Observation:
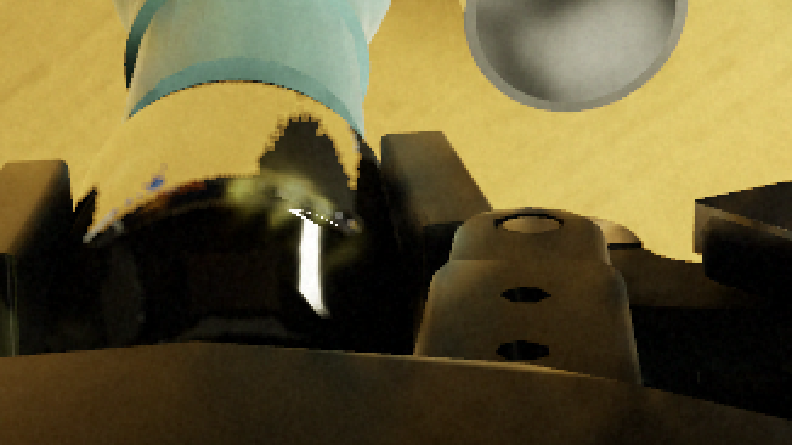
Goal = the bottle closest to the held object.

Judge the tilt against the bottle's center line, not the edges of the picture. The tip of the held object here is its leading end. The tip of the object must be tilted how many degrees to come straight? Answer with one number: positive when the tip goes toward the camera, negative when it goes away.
+8.7°
